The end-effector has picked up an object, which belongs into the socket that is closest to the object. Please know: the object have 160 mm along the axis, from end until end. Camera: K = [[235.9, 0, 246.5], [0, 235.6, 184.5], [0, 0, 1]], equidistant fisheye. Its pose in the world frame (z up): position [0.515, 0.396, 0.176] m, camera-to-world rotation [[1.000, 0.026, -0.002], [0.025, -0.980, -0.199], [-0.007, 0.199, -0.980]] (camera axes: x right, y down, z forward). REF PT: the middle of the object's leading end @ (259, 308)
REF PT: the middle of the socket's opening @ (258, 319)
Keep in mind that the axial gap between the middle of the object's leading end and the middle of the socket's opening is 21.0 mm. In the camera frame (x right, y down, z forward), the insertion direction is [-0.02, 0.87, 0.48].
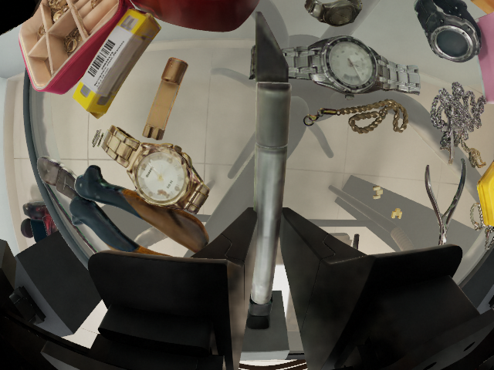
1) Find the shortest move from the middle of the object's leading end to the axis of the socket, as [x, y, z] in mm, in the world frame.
[0.1, 0.7, -2.1]

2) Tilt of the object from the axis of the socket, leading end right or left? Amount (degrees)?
Right, 1°

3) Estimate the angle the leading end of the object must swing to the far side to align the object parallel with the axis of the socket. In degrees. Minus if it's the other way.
1

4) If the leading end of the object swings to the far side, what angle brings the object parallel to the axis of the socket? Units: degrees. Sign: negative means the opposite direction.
1

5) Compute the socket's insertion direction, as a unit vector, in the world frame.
[0.00, -0.95, -0.30]

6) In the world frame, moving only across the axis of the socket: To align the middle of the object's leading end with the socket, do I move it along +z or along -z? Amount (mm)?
-z, 2.1 mm

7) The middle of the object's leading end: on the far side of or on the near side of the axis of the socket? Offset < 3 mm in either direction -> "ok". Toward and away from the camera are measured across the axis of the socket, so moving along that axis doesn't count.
ok
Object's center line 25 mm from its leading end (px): (261, 285)
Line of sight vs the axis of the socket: 28°
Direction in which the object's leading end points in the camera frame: [-0.01, 0.89, 0.46]
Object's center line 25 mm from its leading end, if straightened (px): (262, 286)
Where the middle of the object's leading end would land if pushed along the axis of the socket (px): (258, 322)
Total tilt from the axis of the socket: 2°
